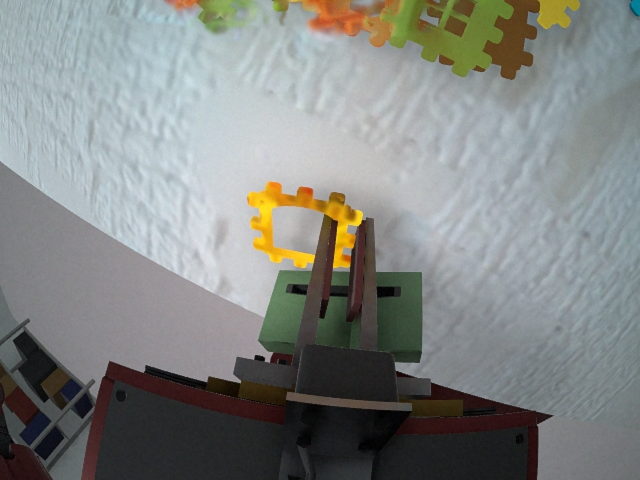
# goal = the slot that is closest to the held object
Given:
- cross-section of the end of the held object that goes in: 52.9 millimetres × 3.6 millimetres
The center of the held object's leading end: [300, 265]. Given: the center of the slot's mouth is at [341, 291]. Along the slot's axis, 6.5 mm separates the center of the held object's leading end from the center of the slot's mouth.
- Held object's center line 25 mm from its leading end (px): [302, 234]
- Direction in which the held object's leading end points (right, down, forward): [-0.08, 0.67, 0.73]
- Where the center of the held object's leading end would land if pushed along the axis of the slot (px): [303, 272]
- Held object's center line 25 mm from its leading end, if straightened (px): [287, 235]
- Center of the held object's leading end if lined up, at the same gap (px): [339, 284]

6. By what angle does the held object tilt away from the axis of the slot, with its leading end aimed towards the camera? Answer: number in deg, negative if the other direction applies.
-5

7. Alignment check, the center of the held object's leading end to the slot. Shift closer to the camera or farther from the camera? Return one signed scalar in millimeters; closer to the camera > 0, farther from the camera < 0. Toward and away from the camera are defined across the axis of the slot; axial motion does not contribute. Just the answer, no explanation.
+20.7

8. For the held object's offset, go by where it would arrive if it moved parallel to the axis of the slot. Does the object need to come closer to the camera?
Yes.

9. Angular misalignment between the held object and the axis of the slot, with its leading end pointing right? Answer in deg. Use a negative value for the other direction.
-15

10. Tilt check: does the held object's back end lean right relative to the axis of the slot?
Yes
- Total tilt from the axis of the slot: 16°
